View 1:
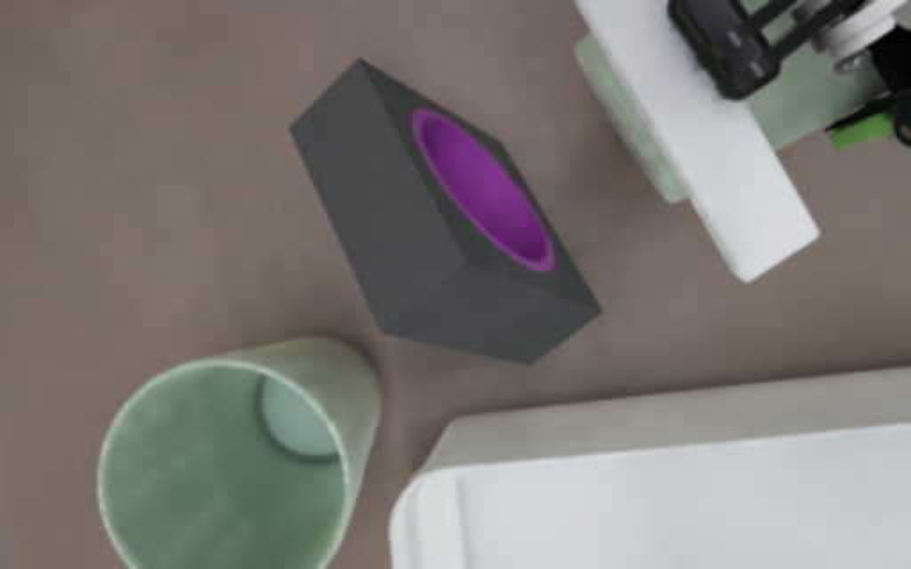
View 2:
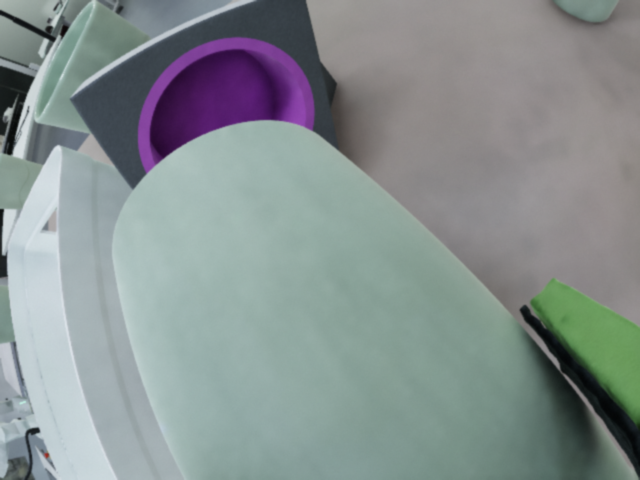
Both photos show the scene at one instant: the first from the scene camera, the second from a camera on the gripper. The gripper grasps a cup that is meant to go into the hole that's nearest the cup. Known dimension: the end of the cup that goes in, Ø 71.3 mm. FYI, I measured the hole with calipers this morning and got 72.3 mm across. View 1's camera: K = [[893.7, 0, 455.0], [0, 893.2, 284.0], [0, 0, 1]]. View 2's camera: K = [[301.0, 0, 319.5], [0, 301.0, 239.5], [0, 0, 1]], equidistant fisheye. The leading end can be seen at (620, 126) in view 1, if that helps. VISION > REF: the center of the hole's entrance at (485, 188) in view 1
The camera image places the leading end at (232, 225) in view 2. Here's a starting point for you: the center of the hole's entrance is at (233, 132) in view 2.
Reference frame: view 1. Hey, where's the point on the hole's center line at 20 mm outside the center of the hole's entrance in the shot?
(523, 156)
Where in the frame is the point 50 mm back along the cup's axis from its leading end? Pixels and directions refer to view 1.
(745, 48)
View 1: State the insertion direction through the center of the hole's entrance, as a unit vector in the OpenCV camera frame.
[-0.72, 0.59, 0.37]
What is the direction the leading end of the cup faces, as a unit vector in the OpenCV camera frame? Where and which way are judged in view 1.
[-0.84, 0.52, 0.17]
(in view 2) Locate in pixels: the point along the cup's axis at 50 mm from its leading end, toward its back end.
(339, 390)
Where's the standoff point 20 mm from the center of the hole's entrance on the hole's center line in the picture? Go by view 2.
(249, 148)
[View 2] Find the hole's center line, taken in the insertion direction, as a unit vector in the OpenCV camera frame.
[-0.54, -0.59, 0.60]
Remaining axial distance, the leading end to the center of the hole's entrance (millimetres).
57.1 mm
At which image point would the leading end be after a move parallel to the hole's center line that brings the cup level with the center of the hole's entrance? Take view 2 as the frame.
(189, 149)
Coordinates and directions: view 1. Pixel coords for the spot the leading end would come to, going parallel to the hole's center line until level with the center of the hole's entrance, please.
(503, 224)
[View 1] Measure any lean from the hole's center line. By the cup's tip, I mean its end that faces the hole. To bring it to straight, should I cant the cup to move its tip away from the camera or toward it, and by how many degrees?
Tip away from the camera, 11.6°
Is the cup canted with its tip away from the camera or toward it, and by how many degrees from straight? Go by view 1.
Tip toward the camera, 11.6°
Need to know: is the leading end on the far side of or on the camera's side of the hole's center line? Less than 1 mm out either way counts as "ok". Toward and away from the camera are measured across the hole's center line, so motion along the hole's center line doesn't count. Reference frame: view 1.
Camera's side
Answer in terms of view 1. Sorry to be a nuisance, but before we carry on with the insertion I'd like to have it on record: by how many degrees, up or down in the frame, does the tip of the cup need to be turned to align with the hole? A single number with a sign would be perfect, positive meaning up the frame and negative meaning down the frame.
-8.0°
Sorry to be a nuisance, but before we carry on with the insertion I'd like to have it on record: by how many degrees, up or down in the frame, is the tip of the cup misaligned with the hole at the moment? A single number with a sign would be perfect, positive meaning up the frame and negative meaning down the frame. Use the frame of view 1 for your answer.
+8.0°
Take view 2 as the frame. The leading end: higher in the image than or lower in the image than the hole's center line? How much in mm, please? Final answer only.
Lower, 1.3 mm
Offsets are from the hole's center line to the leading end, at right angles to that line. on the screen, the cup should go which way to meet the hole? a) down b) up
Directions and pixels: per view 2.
b
